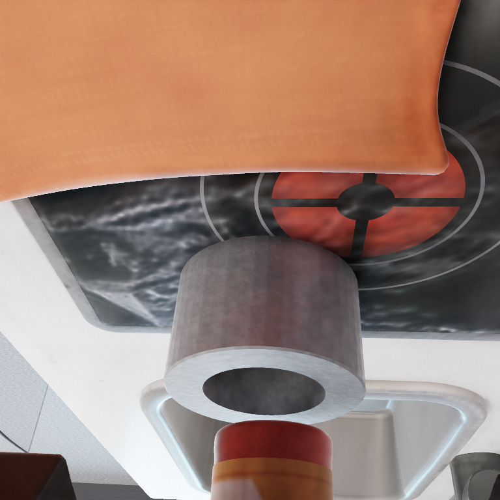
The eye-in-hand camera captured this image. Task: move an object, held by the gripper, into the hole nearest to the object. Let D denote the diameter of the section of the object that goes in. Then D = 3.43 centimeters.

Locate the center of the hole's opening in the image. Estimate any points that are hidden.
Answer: [263, 393]
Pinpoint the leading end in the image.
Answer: [273, 433]
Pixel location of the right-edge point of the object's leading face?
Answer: [331, 436]
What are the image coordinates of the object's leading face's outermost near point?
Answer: [274, 416]
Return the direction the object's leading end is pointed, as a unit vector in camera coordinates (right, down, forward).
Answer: [0.05, -0.83, 0.56]
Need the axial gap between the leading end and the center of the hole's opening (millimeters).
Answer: 11
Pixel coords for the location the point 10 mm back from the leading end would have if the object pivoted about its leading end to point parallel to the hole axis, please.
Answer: [272, 469]
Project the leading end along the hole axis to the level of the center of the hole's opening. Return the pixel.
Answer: [274, 398]
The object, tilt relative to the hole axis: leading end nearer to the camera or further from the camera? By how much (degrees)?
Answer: 3 degrees nearer
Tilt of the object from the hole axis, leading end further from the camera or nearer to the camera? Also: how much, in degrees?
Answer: 3 degrees nearer
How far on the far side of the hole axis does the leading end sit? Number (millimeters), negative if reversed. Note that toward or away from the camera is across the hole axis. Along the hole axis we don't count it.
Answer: 4
